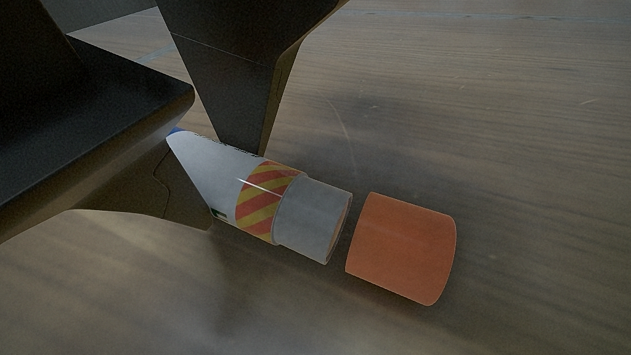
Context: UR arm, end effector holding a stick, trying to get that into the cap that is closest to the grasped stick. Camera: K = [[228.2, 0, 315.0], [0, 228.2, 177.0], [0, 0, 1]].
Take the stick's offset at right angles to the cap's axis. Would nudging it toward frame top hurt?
No

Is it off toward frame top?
No

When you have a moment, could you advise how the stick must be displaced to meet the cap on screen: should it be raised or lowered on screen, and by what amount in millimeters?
Raised, 1.5 mm

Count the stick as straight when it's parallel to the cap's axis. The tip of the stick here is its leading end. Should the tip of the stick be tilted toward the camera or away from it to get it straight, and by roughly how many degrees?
Toward the camera, 4°

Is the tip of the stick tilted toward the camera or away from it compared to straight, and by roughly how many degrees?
Away from the camera, 4°

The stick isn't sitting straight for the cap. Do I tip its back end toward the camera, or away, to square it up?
Away

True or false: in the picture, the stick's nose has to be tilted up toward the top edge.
True

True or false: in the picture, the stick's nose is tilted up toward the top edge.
False

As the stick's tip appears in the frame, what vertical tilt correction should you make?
Tip tilted up
